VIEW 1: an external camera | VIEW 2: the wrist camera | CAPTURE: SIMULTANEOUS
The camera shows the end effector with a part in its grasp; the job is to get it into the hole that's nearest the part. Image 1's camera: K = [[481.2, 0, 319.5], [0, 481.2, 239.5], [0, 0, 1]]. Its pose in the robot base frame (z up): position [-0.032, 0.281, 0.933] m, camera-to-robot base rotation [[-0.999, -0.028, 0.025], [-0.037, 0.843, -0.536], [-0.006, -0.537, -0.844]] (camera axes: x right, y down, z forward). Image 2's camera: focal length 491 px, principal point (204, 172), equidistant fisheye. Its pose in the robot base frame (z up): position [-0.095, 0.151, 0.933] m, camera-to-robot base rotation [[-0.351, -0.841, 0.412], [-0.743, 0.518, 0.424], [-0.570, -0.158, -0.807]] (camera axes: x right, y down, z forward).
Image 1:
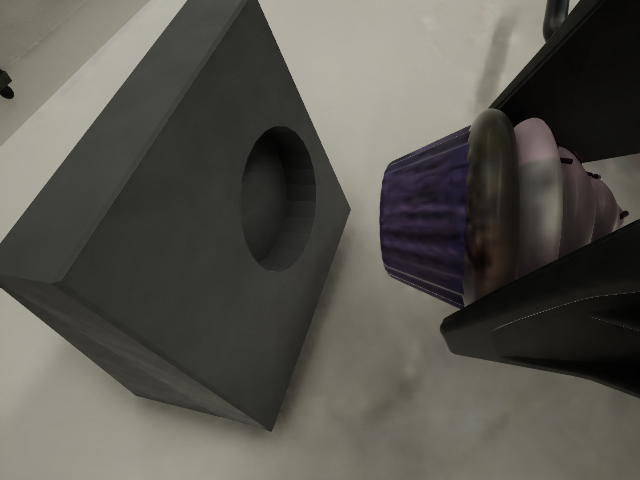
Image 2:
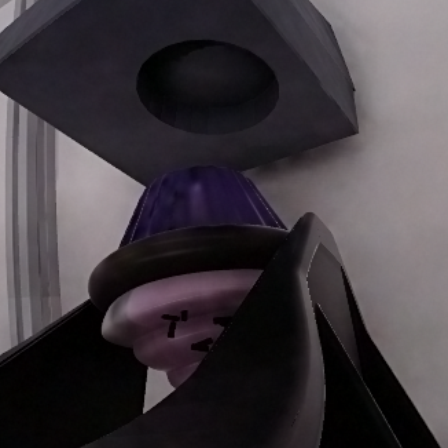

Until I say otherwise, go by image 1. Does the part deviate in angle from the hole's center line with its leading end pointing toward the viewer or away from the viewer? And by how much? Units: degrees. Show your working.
If it were straight, the part would be seen about 72° from end-on
It's seen about 81° from end-on
Its tail end leans 81 - 72 = 9° away from the viewer, so its leading end points toward the viewer
Answer: Toward, 9°
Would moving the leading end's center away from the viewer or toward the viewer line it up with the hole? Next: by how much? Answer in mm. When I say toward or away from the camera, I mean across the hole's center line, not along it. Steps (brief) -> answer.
Image 1: leading end at (387, 219), hole at (283, 200)
Image 2: leading end at (197, 194), hole at (207, 92)
Let g be the gap along the axis, d the offset away from image 1's camera, and s the offset downward in image 1
s ≈ 3.7 mm
In image 1 it looks 27.1 mm out along the axis: 0.86 g + 0.51 d - 0.01 s = 27.1
In image 2 it looks -0.3 mm across the axis (right is positive): 0.97 d - 0.23 s = -0.3
Solving: g = 31.2 mm, d = 0.6 mm
Answer: Toward, 0.6 mm
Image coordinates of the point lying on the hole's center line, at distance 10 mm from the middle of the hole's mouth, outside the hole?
(314, 201)
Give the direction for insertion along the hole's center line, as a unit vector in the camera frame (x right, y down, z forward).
[-0.89, -0.08, 0.44]
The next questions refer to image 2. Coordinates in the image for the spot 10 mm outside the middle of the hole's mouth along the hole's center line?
(204, 119)
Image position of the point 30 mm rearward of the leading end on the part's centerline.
(210, 306)
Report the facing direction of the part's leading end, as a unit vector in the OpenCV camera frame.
[-0.11, -0.84, 0.53]
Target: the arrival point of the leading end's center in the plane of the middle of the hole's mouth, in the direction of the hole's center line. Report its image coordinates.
(205, 100)
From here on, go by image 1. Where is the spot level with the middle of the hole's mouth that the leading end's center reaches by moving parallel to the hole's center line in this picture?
(283, 213)
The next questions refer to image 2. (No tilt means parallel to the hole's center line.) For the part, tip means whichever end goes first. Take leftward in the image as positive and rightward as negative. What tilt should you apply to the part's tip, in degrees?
-10°
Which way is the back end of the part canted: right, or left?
It's canted right.
